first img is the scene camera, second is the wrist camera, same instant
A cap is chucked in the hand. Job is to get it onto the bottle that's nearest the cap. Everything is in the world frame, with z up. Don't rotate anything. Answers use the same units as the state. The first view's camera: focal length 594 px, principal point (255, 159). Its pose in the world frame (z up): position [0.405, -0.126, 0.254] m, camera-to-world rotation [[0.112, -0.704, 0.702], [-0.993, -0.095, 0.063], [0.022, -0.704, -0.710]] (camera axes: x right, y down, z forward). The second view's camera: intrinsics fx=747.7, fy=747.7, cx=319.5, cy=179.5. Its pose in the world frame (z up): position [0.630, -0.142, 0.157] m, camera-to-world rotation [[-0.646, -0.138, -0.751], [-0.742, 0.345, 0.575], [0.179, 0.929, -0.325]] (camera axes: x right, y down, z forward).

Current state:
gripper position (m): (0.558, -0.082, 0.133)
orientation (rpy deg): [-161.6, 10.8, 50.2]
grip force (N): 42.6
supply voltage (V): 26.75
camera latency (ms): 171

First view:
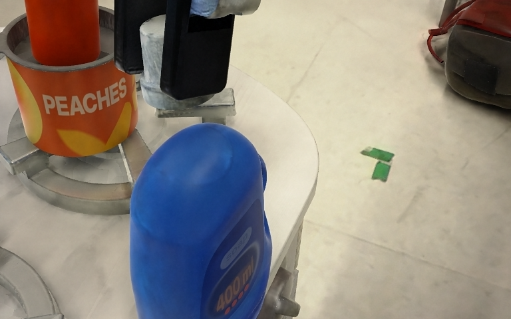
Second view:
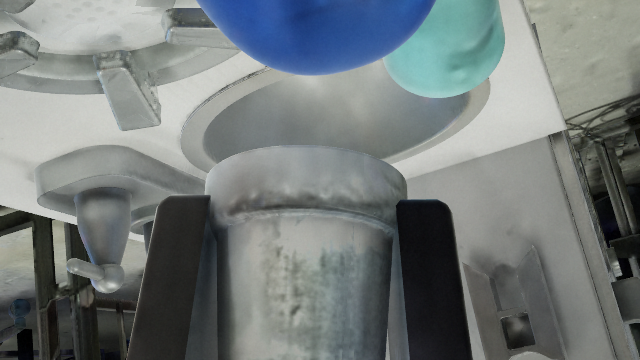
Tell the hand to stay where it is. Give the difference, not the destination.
(0.000, 0.000, 0.000)
